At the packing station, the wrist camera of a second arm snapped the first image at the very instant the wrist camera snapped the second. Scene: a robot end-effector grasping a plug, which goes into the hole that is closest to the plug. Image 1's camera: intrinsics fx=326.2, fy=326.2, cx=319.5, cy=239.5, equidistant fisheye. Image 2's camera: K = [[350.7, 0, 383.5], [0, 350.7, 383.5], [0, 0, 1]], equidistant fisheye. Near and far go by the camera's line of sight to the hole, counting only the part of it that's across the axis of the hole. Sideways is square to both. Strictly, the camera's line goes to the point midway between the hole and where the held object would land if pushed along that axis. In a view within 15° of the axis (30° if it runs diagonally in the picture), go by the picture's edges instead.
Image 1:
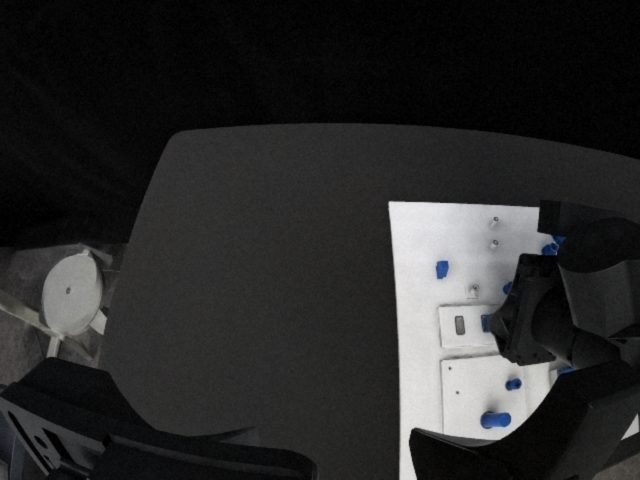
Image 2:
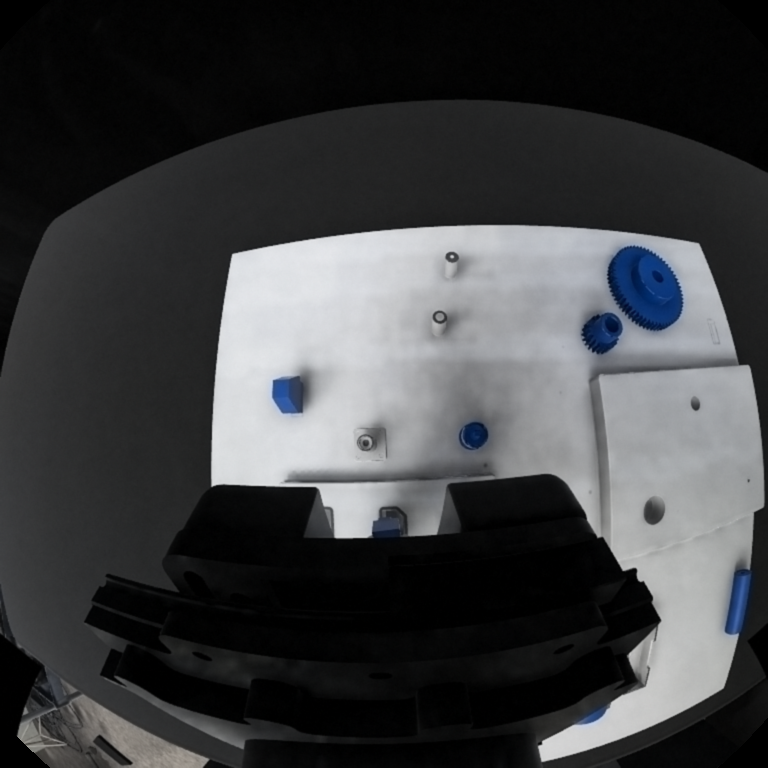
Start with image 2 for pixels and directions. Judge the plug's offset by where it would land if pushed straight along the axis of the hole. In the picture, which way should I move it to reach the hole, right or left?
right

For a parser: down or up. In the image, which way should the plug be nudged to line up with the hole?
up

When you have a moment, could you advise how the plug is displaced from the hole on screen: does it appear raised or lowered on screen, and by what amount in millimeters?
Lowered, 1.5 mm

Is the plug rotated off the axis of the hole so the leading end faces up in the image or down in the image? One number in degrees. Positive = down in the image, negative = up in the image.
-10

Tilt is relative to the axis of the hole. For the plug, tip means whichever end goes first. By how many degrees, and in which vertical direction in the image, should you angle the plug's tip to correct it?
10° down

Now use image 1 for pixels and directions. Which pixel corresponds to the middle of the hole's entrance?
(486, 323)

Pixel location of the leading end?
(486, 324)

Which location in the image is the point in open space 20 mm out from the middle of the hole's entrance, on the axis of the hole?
(493, 318)

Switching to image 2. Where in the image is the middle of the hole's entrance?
(392, 528)

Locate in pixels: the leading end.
(388, 531)

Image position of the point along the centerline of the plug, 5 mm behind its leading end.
(388, 535)

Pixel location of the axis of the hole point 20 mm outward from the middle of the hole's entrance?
(389, 535)

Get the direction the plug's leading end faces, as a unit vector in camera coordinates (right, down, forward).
[0.00, 0.07, 1.00]

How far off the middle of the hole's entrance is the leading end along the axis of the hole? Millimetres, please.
Unclear from this far: probably 0 to 7 mm. A closer look would settle it.

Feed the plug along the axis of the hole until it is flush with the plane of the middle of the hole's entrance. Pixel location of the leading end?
(388, 531)

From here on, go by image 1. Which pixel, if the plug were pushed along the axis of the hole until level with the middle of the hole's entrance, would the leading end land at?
(485, 324)

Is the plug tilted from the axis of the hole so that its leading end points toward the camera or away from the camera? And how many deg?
Unclear from this view: probably between 28° toward and 8° away. I'd look again from closer, or from another side.
